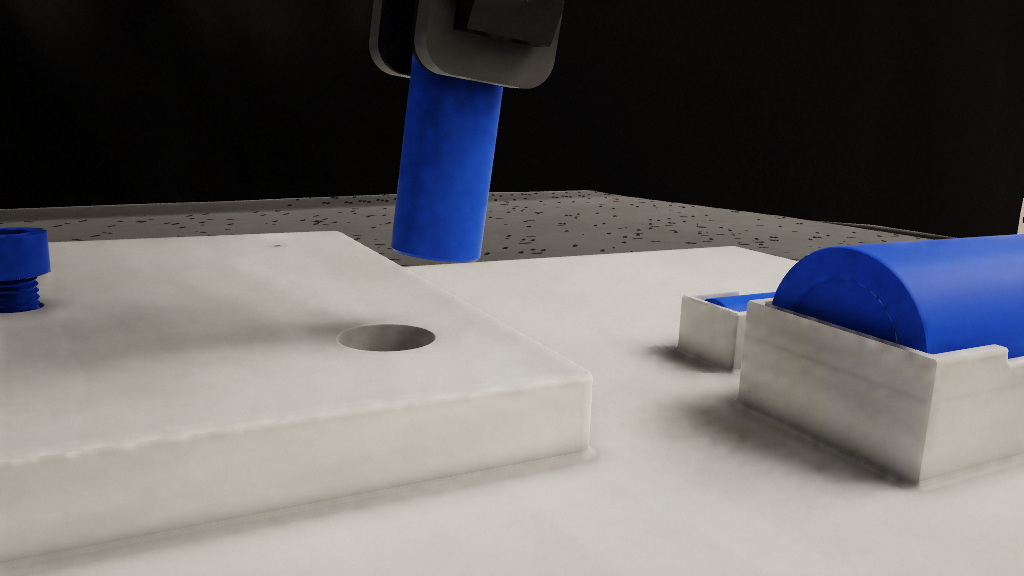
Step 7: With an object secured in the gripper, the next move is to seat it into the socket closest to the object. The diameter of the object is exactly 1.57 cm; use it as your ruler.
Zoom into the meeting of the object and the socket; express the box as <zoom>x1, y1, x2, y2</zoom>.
<zoom>150, 0, 580, 430</zoom>
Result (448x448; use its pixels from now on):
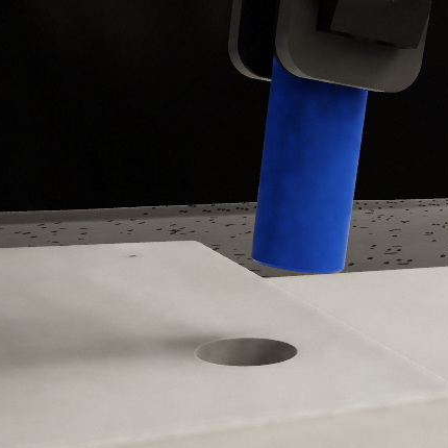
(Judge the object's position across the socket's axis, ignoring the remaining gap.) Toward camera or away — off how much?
2.4 mm away from the camera.
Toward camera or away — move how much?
2.4 mm toward the camera.
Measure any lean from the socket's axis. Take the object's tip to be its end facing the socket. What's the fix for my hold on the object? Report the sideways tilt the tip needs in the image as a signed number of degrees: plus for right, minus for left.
6°
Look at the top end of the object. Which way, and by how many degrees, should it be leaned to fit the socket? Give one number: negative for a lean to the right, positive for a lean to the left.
+6°
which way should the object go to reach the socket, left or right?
left
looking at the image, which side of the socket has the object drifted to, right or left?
right
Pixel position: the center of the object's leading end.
[297, 264]
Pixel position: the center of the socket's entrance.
[246, 350]
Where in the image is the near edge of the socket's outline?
[244, 365]
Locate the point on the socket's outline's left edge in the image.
[195, 350]
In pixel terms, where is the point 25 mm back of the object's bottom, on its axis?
[316, 114]
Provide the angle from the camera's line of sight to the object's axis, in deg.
82°
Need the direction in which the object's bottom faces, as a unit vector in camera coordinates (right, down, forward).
[-0.14, 0.98, 0.17]
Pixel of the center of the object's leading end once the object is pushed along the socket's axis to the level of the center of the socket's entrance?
[296, 346]
